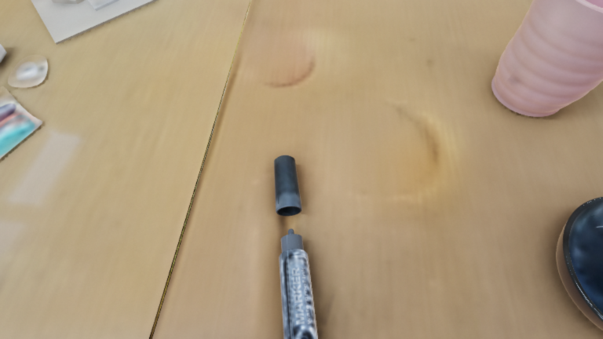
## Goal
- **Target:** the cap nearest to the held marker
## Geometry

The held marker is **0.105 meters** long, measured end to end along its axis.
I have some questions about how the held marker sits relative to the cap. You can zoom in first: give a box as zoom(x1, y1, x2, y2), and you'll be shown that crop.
zoom(210, 160, 360, 310)
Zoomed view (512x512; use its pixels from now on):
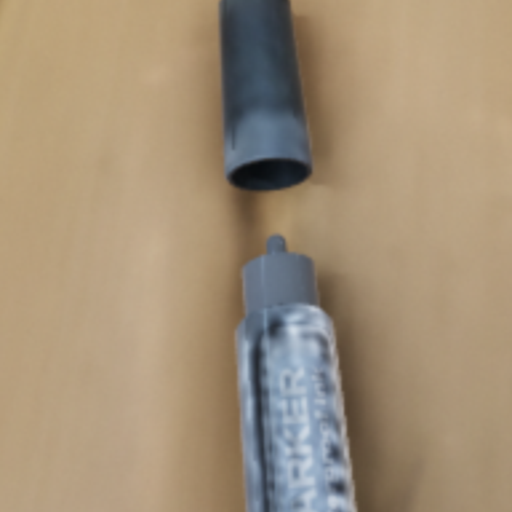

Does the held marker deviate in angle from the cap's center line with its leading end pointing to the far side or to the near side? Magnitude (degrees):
6.4° to the far side

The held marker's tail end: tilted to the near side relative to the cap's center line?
yes

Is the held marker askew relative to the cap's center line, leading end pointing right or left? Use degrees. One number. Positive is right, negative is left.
0.1

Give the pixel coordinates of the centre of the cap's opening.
(269, 175)

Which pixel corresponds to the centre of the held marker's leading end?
(275, 235)

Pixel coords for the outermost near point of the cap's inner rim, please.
(268, 159)

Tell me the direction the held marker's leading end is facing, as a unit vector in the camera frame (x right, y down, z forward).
[-0.10, -0.80, 0.59]

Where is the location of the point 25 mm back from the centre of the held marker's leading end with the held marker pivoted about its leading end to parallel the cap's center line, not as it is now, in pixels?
(287, 359)

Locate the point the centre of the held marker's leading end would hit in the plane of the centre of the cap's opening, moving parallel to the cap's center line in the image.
(269, 173)
